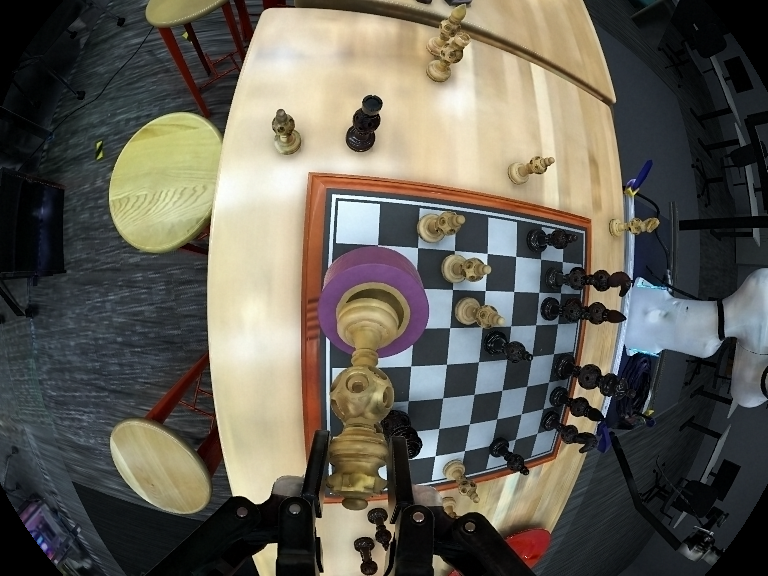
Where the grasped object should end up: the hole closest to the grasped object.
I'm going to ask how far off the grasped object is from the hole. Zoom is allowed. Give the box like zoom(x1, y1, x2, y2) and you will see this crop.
zoom(140, 170, 530, 560)
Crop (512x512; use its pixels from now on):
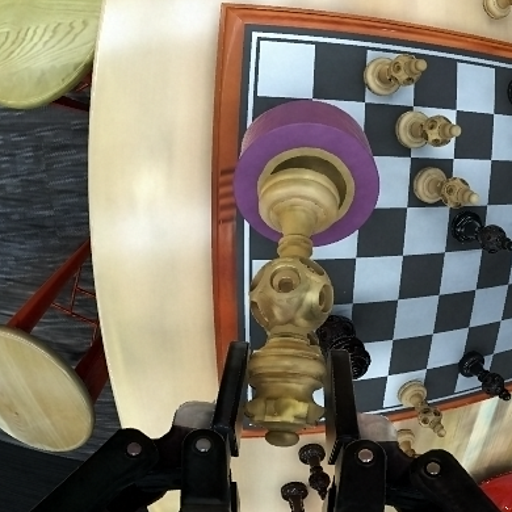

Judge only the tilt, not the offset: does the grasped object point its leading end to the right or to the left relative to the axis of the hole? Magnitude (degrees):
1.3° right

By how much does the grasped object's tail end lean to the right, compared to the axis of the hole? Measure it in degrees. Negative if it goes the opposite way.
-1.3

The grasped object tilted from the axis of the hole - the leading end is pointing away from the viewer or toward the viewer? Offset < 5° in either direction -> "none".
Toward

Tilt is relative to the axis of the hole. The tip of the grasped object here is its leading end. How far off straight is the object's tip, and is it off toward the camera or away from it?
14.9°, toward the camera

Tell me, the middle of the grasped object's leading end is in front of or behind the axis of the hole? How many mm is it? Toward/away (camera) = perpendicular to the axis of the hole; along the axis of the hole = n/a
9 mm in front

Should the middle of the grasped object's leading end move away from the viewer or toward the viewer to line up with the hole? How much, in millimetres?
9 mm away
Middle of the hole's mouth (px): [306, 192]
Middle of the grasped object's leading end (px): [299, 196]
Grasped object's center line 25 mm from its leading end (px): [297, 241]
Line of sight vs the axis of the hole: 32.6°
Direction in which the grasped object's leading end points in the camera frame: [0.00, -0.67, 0.74]
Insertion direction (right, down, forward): [-0.03, -0.46, 0.89]
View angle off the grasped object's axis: 48.2°
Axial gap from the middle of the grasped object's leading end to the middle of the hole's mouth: 19 mm
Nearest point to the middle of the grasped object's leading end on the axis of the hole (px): [306, 213]
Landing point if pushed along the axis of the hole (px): [299, 176]
